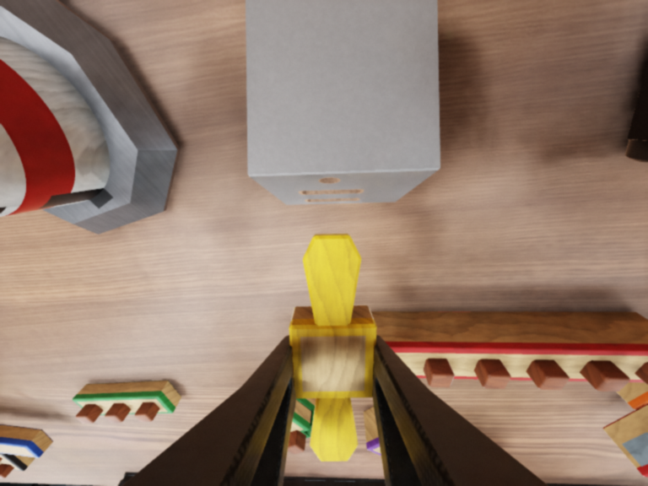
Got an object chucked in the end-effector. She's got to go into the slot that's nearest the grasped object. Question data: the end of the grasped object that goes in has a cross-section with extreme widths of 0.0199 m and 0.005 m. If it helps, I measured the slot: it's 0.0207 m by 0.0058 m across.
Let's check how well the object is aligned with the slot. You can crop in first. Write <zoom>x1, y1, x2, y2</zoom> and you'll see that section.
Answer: <zoom>210, 30, 570, 390</zoom>
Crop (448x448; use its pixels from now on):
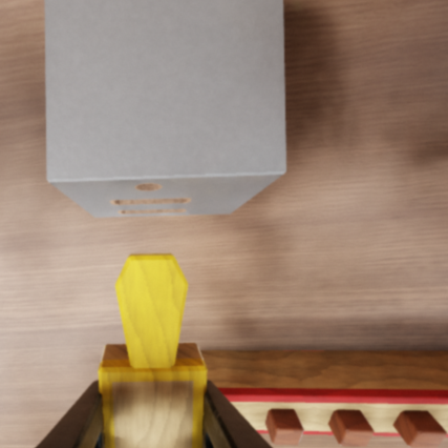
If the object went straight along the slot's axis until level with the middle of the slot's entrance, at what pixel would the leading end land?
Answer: (150,197)
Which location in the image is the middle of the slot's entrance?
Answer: (150,201)
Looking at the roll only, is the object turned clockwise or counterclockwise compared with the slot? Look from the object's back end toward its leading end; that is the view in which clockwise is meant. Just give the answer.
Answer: Clockwise
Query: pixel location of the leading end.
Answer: (151,254)
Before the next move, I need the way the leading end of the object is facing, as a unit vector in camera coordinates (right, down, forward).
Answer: [-0.02, -0.98, -0.21]
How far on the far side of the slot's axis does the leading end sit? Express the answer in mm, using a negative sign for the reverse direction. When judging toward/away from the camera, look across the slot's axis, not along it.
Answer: -4.6
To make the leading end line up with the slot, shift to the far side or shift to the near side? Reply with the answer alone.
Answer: Far side
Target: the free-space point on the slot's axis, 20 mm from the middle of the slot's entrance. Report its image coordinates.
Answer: (151,271)
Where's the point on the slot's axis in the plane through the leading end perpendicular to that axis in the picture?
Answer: (151,255)
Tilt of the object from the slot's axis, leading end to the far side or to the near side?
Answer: Near side
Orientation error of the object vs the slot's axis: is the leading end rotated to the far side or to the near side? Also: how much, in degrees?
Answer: Near side, 12.6°
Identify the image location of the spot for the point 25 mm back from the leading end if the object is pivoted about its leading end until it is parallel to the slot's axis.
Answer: (152,347)
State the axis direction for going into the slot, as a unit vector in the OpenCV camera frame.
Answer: [-0.01, -1.00, 0.01]
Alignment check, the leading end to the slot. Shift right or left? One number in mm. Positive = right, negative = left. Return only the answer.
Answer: 0.0
